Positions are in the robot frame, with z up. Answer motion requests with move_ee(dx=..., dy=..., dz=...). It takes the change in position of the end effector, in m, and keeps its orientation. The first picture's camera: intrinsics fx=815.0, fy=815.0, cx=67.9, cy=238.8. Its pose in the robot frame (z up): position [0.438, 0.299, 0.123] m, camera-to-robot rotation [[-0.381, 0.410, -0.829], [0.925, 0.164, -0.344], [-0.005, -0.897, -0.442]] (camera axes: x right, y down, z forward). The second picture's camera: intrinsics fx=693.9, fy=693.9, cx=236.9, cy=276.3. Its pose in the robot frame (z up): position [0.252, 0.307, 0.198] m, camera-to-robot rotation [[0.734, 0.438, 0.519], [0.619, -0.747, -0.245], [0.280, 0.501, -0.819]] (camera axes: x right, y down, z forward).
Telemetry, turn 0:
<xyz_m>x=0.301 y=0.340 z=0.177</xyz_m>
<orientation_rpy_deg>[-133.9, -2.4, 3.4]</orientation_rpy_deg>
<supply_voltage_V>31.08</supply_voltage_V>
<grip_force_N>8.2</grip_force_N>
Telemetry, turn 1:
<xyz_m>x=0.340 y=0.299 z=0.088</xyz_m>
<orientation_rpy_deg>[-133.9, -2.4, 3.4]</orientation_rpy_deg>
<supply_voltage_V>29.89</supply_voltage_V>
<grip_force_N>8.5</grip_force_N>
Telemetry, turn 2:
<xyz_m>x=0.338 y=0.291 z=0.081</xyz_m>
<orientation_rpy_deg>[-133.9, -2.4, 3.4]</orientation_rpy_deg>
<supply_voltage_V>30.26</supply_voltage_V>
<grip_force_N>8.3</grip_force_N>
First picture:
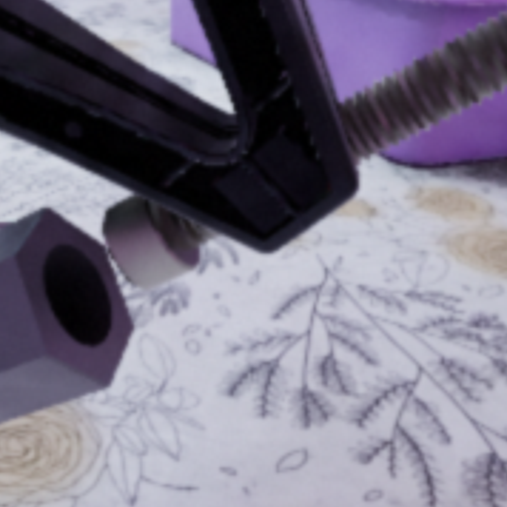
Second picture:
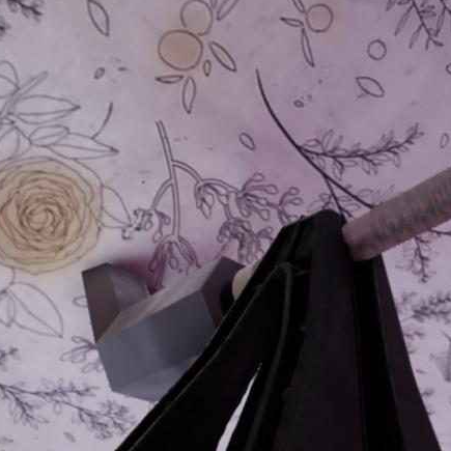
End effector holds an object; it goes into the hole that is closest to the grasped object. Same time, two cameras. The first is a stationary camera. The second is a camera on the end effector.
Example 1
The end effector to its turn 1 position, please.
move_ee(dx=0.002, dy=0.008, dz=0.007)

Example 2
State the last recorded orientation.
[-133.9, -2.4, 3.4]

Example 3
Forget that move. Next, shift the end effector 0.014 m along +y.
move_ee(dx=0.000, dy=0.014, dz=0.000)
